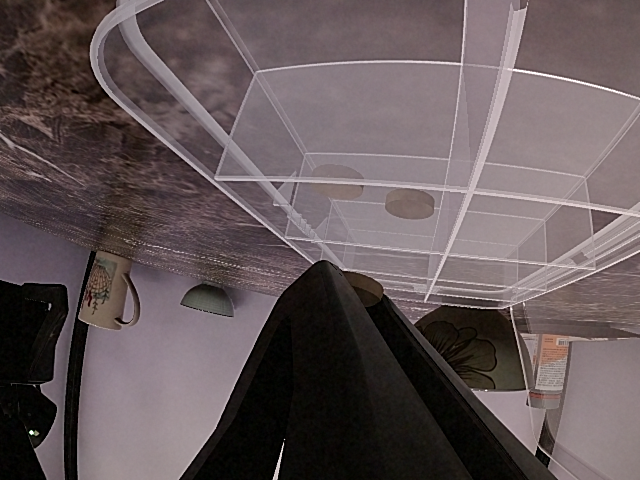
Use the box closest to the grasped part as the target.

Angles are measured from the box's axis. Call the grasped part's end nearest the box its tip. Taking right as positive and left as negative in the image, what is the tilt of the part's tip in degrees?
5°
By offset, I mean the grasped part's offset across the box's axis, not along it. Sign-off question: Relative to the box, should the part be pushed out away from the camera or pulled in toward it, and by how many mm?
Out away from the camera, 2.7 mm
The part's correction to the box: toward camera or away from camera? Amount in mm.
Away from camera, 2.7 mm.
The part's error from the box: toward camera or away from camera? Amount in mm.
Toward camera, 2.7 mm.
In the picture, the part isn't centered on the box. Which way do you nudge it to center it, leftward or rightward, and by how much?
Rightward, 2.1 mm
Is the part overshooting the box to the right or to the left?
left
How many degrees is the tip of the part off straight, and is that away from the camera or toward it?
13°, away from the camera
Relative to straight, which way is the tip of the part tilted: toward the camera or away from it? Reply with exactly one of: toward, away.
away
